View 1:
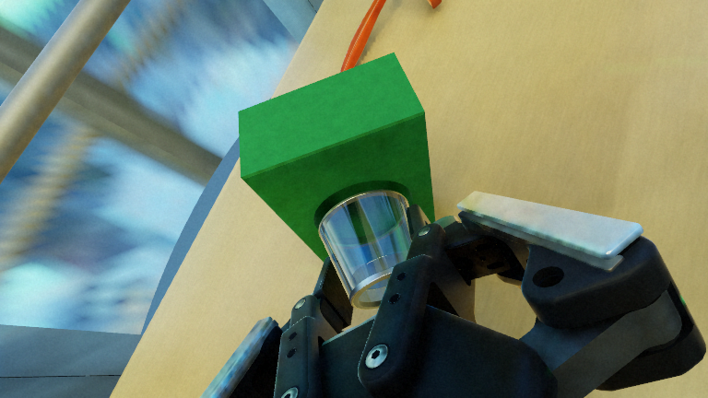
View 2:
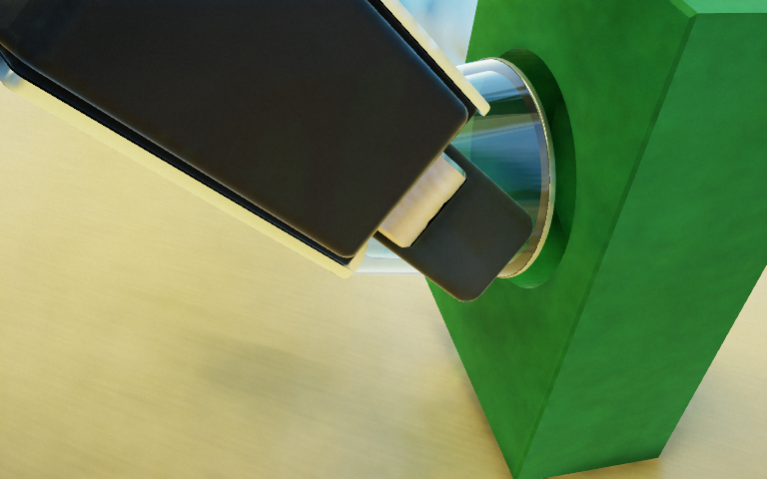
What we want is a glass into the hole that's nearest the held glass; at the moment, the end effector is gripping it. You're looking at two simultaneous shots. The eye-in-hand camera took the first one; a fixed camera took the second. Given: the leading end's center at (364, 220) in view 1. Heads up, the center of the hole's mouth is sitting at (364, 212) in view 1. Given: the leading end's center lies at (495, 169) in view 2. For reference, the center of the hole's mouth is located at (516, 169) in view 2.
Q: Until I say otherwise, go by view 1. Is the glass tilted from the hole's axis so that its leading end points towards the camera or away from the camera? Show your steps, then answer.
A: If it were straight, the glass would be seen about 61° from end-on
It's seen about 58° from end-on
Its back end leans 61 - 58 = 3° towards the camera, so its leading end points away from the camera
Final answer: Away

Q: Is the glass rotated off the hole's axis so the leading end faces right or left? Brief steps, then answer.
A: Leading end at (364, 220)
30 mm back along its center line: (384, 271)
If it were straight, that would be at (379, 273)
The difference has a component of 5.2 px right
At about 2.12 px/mm, that's 5.2 / 2.12 = 2.5 mm
Its back end leans asin(2.5 / 30) = 5° that way, so its leading end points left
Final answer: Left
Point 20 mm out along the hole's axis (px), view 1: (373, 245)
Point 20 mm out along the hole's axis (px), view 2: (433, 175)
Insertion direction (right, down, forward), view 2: [0.96, -0.08, 0.27]
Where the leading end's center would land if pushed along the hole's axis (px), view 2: (514, 167)
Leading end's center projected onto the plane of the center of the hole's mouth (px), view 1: (362, 213)

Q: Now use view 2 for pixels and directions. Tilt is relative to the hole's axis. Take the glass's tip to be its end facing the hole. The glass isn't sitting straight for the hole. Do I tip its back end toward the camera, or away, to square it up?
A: Away

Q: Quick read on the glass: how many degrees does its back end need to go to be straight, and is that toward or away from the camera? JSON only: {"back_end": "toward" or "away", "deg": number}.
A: {"back_end": "away", "deg": 5}
